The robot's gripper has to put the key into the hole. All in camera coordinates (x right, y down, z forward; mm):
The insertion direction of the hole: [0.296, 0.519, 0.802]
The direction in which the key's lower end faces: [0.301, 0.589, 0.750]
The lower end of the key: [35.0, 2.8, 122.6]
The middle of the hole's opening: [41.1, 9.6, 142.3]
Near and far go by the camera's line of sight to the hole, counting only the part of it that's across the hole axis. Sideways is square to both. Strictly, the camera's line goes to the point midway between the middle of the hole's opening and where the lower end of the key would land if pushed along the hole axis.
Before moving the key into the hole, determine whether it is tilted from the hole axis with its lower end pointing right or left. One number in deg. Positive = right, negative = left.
1

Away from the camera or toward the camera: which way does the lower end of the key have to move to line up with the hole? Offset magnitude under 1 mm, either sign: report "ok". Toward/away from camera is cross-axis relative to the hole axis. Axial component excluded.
Away

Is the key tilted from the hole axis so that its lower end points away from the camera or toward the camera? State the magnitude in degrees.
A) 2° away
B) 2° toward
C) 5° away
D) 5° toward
D

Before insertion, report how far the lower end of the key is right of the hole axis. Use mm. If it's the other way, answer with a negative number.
0.3
